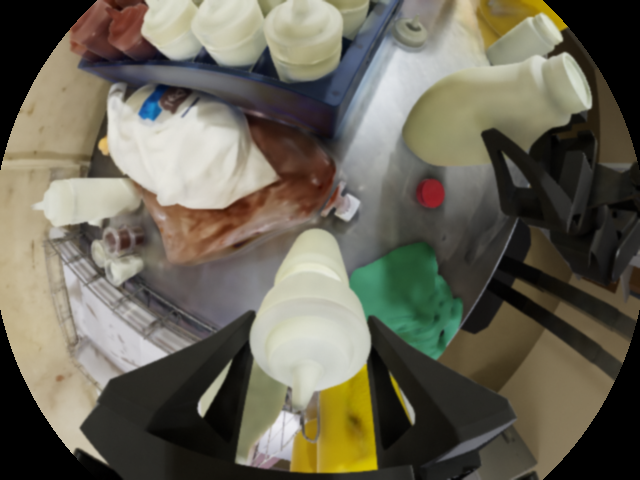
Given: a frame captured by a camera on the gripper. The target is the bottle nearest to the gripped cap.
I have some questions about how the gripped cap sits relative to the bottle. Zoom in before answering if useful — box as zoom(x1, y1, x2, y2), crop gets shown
zoom(190, 220, 440, 470)
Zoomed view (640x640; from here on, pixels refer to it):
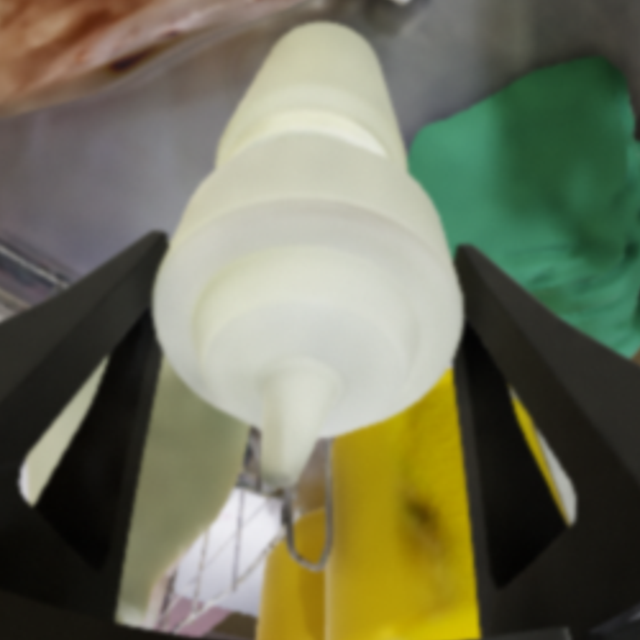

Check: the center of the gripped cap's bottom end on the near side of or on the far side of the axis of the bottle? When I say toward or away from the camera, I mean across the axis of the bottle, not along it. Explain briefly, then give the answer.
Leading end at (311, 261), bottle at (305, 220)
Gap along the axis ≈ 31.7 mm
Pushed straight on, it lands at (317, 194)
Its miss has a component of 26.1 px to the near side
Scale that way ≈ 3.48 px/mm
Offset = 26.1 / 3.48 = 7.5 mm
Answer: near side
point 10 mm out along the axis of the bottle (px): (303, 239)
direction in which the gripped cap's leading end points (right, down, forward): [0.00, -0.20, 0.98]
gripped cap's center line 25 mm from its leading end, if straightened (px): (304, 340)
